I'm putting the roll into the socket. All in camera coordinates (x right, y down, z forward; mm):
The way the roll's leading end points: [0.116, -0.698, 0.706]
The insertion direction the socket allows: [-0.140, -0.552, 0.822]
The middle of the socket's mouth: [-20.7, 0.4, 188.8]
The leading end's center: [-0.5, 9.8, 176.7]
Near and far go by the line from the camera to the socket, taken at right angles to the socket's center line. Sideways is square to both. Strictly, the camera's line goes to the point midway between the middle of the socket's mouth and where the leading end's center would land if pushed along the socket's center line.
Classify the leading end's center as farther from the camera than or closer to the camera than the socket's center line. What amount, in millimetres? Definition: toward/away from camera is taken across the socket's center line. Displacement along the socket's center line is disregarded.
2.8 mm farther

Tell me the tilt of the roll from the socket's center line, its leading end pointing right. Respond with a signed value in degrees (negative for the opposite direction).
+15.6

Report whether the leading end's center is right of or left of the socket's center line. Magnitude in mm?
17.6 mm right

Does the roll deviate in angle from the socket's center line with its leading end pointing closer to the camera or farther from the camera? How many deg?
9.6° closer
